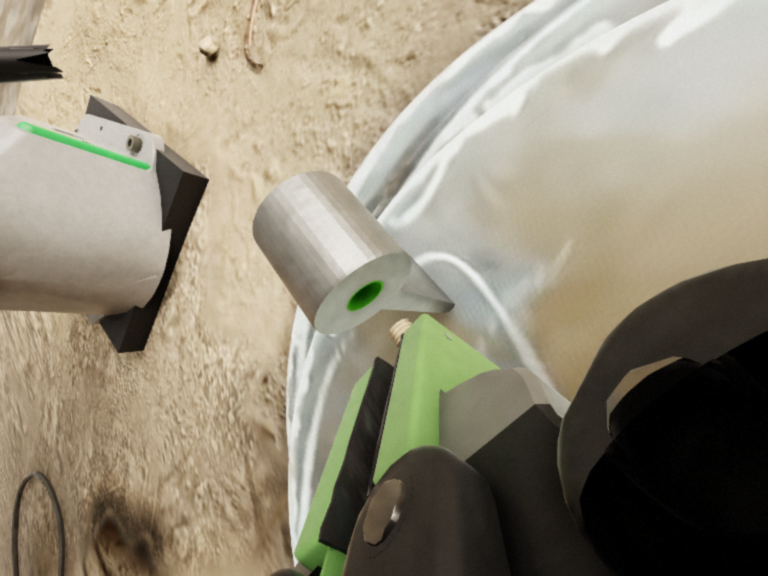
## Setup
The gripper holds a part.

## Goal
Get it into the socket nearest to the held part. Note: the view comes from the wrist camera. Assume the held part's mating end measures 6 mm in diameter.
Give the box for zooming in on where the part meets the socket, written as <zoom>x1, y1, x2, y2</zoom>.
<zoom>320, 250, 420, 350</zoom>
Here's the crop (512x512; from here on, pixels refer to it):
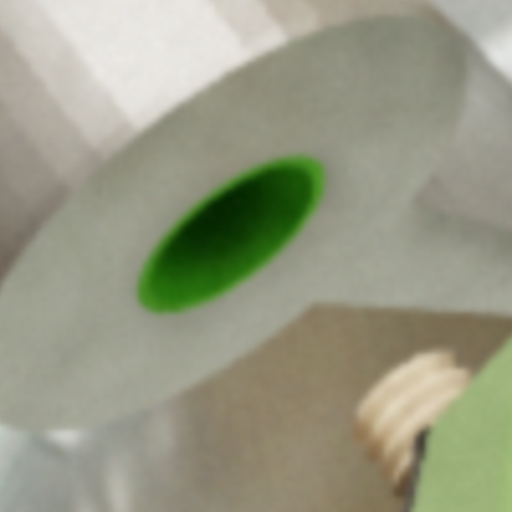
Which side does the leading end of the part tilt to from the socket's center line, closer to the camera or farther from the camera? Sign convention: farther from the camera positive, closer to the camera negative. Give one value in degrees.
3
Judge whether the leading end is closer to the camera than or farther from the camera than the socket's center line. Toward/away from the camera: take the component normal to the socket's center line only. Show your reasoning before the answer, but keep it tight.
Leading end at (401, 389), socket at (232, 236)
Gap along the axis ≈ 8.7 mm
Pushed straight in, it lands at (285, 244)
Its miss has a component of 39.5 px farther from the camera
Scale that way ≈ 8.77 px/mm
Offset = 39.5 / 8.77 = 4.5 mm
Answer: farther
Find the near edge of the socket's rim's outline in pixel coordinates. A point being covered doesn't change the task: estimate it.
(206, 204)
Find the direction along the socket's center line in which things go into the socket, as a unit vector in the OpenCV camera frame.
[-0.59, -0.71, 0.38]
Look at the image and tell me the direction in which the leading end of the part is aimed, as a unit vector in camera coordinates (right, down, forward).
[-0.57, -0.70, 0.43]
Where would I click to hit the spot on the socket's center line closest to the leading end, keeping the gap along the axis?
(352, 388)
